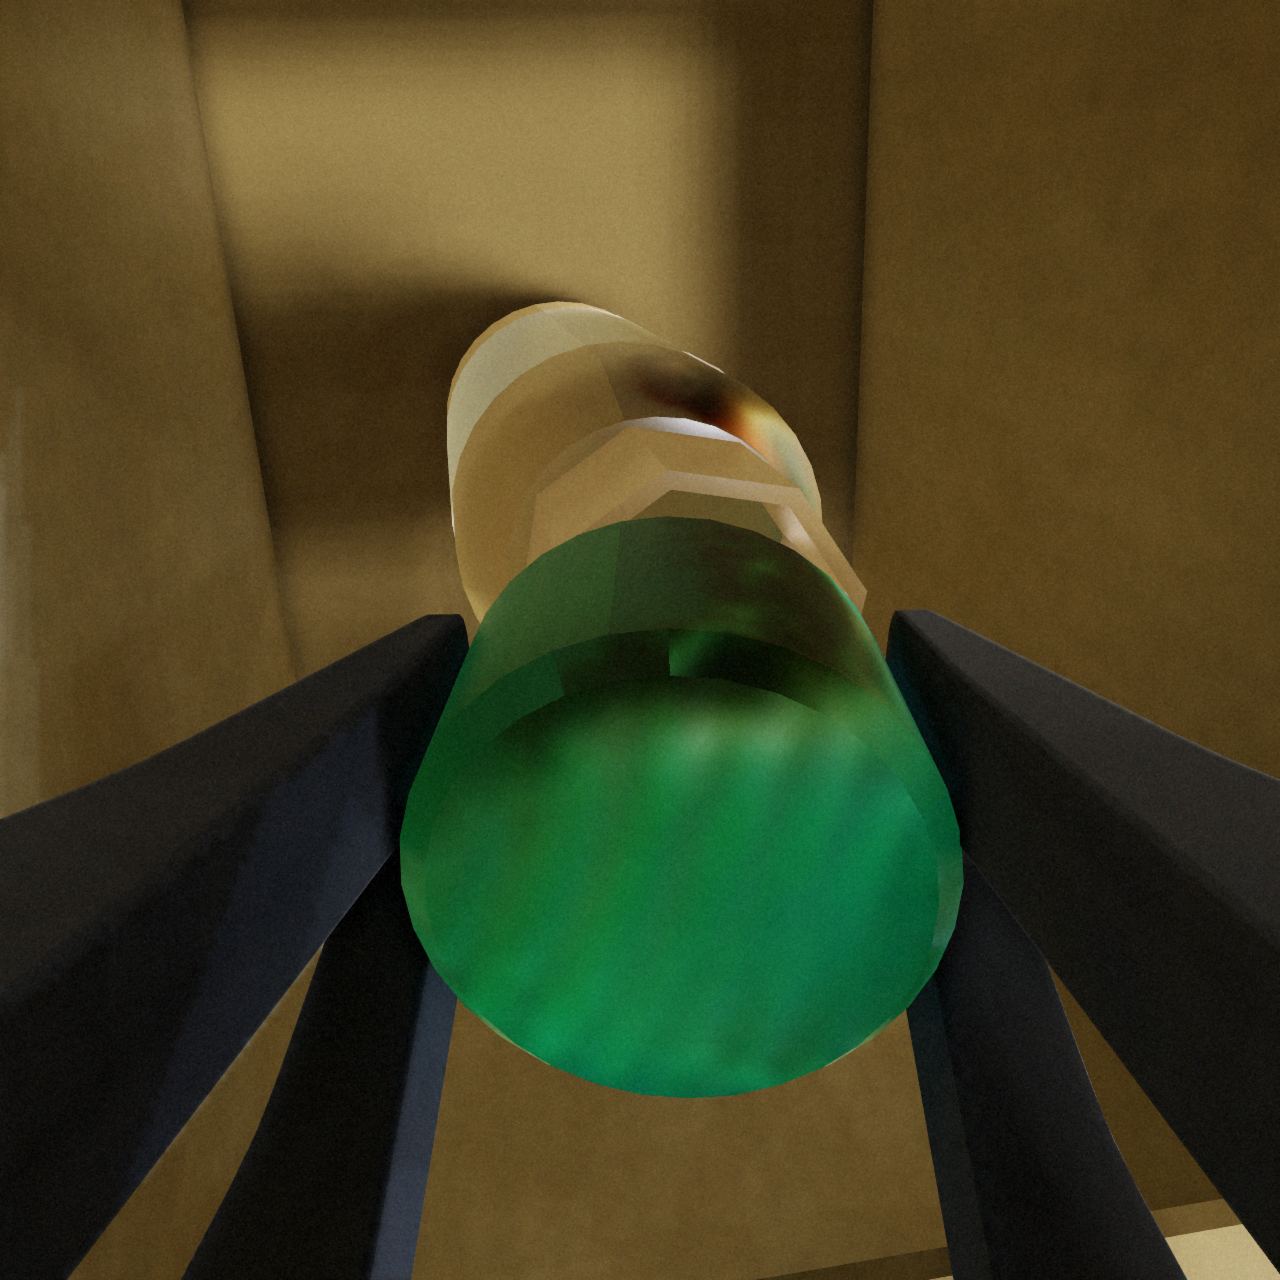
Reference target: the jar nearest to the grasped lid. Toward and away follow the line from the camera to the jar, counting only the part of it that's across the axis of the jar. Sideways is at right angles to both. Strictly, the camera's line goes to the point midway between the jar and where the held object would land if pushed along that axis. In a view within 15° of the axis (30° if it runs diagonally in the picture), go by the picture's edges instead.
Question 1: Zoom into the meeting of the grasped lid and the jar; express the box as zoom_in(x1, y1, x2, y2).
zoom_in(270, 250, 1030, 1010)
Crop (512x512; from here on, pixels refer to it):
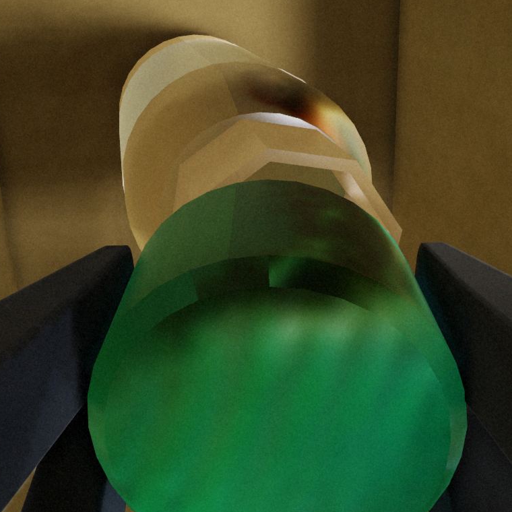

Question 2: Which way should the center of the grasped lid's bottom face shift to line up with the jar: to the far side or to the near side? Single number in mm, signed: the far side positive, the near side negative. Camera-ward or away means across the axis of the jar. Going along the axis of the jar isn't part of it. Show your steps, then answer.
Leading end at (272, 316), jar at (292, 260)
Gap along the axis ≈ 5.3 mm
Pushed straight on, it lands at (264, 296)
Its miss has a component of 20.1 px to the far side
Scale that way ≈ 7.79 px/mm
Offset = 20.1 / 7.79 = 2.6 mm
Final answer: -2.6

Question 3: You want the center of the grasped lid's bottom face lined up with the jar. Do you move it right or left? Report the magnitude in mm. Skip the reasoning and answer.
Right, 4.8 mm

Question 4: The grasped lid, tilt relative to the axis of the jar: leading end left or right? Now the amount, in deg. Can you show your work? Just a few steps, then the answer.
Leading end at (272, 316)
20 mm back along its center line: (271, 419)
If it were straight, that would be at (315, 416)
The difference has a component of 41.2 px left
At about 11.7 px/mm, that's 41.2 / 11.7 = 3.5 mm
Its tail end leans asin(3.5 / 20) = 10° that way, so its leading end points right
Final answer: Right, 10 degrees

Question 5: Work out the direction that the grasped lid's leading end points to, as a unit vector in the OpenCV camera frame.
[0.04, -0.38, 0.93]

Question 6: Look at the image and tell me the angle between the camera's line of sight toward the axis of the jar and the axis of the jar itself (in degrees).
25 degrees
